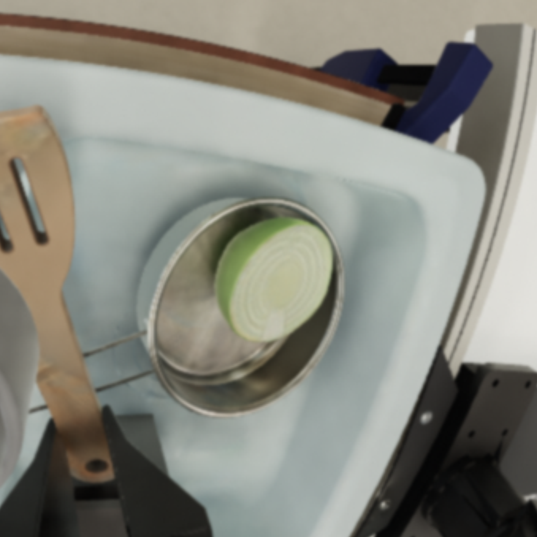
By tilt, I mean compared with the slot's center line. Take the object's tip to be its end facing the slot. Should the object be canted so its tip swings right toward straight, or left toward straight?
Left
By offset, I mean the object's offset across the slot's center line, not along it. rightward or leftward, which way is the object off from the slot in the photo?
leftward
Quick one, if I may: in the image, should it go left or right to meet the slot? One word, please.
right
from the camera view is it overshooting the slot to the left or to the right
to the left
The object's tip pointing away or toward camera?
away
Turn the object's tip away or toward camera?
toward
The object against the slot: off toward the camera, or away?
away
